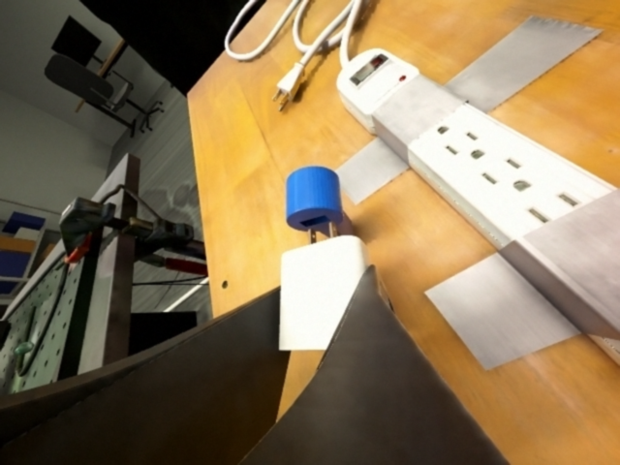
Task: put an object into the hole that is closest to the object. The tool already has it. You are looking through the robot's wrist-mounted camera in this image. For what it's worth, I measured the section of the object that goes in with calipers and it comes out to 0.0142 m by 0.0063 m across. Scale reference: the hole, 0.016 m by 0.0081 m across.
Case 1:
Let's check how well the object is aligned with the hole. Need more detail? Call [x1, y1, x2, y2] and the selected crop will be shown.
[230, 170, 390, 330]
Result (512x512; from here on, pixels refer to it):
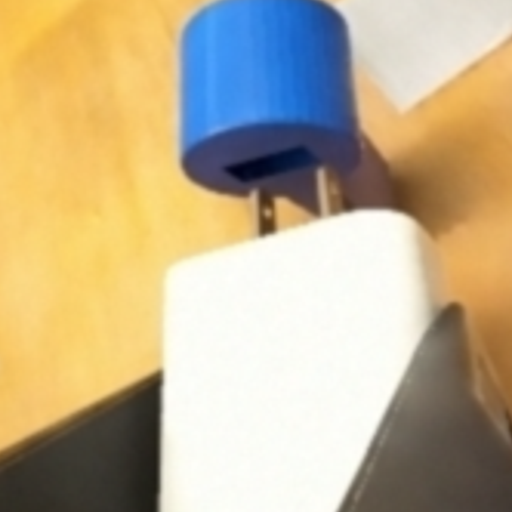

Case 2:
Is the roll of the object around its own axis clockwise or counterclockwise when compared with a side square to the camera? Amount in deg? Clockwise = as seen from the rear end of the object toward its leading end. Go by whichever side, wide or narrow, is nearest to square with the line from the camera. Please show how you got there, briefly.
Across its leading end, its midline runs from (258,192) to (331,168)
Square to the camera, that would run from (253,184) to (335,177)
So it's rolled about 25° counterclockwise
Answer: 25 degrees counterclockwise

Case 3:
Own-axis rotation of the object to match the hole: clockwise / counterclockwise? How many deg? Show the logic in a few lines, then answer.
Across its leading end, its midline runs from (258,192) to (331,168)
Matched to the hole, that would run from (258,191) to (332,169)
So it's rolled about 2° counterclockwise
Answer: 2 degrees clockwise

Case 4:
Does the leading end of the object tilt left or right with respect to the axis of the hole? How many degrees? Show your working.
Leading end at (294,180)
50 mm back along its center line: (320,501)
If it were straight, that would be at (316,500)
The difference has a component of 3.1 px right
At about 7.21 px/mm, that's 3.1 / 7.21 = 0.4 mm
Its rear end leans asin(0.4 / 50) = 0° that way
Answer: 0 degrees

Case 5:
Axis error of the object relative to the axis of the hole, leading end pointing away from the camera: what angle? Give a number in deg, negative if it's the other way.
7
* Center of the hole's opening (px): (271,165)
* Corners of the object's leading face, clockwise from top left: (250,185), (323,160), (338,176), (267,199)
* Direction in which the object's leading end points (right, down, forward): [-0.04, -0.88, 0.48]
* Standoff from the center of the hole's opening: 3.3 mm
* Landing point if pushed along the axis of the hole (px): (292,163)
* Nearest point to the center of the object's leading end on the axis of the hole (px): (272,182)
